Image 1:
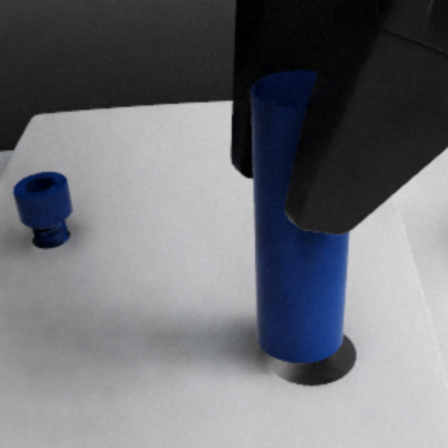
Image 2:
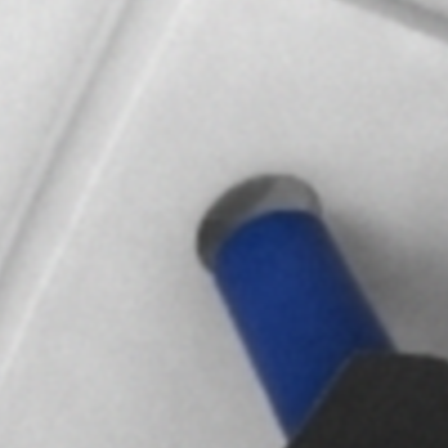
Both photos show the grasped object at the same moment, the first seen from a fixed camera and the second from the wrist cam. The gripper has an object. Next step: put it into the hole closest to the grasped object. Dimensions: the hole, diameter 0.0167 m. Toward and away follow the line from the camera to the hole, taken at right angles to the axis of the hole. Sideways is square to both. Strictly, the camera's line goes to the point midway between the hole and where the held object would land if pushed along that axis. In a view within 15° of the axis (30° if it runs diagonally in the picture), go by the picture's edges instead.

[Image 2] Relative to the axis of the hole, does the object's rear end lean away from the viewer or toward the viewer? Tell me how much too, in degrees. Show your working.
If it were straight, the object would be seen about 45° from end-on
It's seen about 46° from end-on
Its rear end leans 46 - 45 = 1° away from the viewer, so its leading end points toward the viewer
=> 1° away
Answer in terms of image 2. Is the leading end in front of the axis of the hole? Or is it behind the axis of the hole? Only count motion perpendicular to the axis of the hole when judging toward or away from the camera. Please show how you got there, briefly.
Image 2: leading end at (272, 256), hole at (260, 230)
Image 1: leading end at (299, 337), hole at (310, 353)
Let g be the gap along the axis, d the offset away from image 2's camera, and s the offset to the right in image 2
s ≈ -0.4 mm
In image 2 it looks 3.6 mm out along the axis: 0.69 g + 0.72 d = 3.6
In image 1 it looks -2.1 mm across the axis (right is positive): -0.84 d - 0.54 s = -2.1
Solving: g = 2.3 mm, d = 2.8 mm
=> behind
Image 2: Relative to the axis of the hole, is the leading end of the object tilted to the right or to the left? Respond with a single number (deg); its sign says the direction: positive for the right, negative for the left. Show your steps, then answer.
Leading end at (272, 256)
20 mm back along its center line: (329, 367)
If it were straight, that would be at (335, 362)
The difference has a component of 7.7 px to the left
At about 8.7 px/mm, that's 7.7 / 8.7 = 0.9 mm
Its rear end leans asin(0.9 / 20) = 3° that way, so its leading end points to the right
=> 3
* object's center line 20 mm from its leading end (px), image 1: (301, 246)
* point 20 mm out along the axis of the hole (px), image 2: (322, 334)
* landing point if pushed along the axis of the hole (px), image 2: (265, 245)
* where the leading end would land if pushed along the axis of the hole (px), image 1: (299, 346)
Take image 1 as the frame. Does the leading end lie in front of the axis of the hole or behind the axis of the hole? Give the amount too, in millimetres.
1.9 mm behind
